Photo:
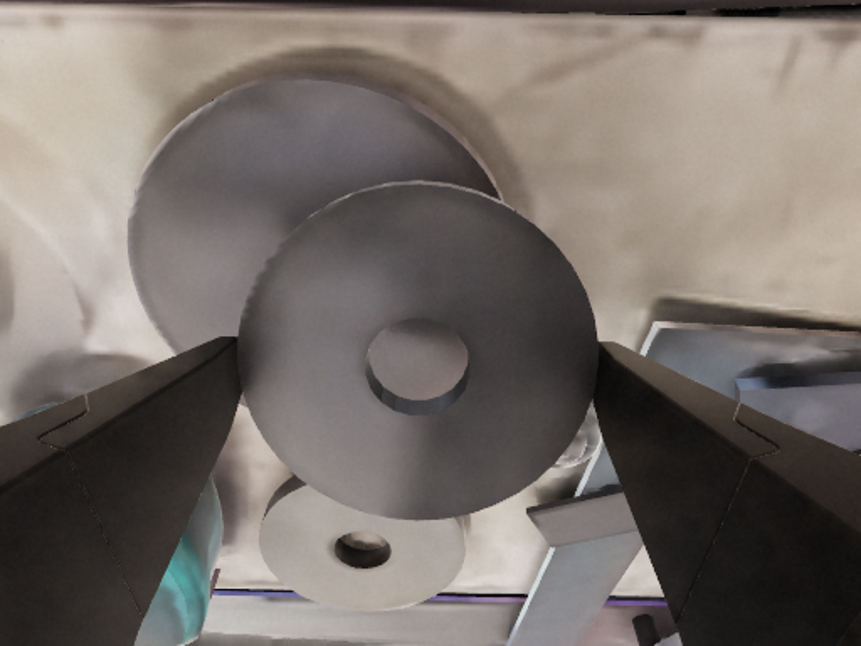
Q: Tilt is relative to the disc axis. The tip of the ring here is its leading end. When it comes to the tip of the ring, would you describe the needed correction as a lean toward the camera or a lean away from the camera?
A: Toward

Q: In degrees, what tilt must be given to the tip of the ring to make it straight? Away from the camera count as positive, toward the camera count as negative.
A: -13.5°

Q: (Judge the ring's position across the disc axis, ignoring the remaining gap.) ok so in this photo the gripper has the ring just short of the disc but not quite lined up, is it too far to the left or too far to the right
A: too far to the right

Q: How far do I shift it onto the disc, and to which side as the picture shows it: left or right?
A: 24.7 mm to the left

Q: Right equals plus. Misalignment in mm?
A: 24.7 mm

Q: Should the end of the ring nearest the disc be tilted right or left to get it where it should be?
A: left

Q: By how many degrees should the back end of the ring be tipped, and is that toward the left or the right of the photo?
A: 2.6°, toward the right.
